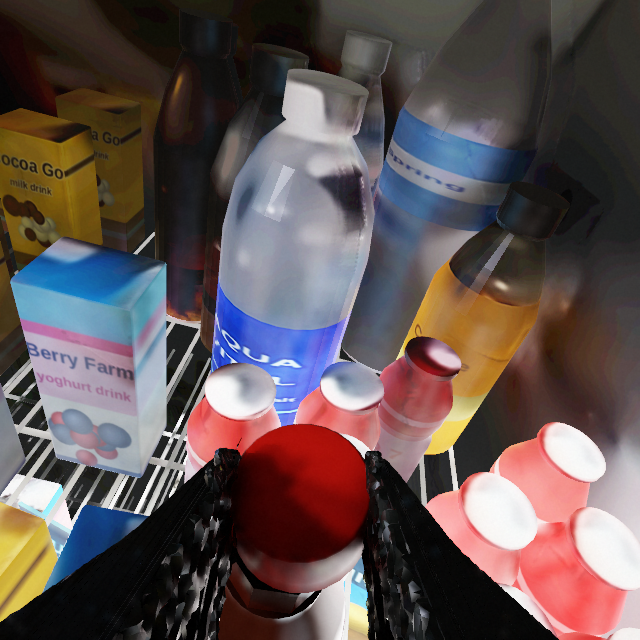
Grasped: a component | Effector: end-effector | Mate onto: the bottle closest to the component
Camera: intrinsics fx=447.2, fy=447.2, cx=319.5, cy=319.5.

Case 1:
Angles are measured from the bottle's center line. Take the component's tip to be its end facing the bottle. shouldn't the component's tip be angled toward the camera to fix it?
yes
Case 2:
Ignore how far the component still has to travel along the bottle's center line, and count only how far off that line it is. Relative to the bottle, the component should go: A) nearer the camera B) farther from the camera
A
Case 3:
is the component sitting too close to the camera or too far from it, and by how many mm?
too far from the camera, 3 mm
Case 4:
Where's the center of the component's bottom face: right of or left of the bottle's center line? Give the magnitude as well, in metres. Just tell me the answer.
0.002 m right
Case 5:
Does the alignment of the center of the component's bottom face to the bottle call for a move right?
no
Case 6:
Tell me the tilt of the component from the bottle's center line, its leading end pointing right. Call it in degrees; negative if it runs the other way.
8
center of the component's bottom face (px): (301, 515)
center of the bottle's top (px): (282, 535)
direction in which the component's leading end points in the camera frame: [-0.03, 0.71, 0.71]
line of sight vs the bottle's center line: 26°
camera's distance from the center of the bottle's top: 11.3 cm
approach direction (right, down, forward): [-0.21, 0.76, 0.61]
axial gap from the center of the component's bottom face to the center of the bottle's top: 0.005 m
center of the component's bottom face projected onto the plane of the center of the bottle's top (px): (297, 526)
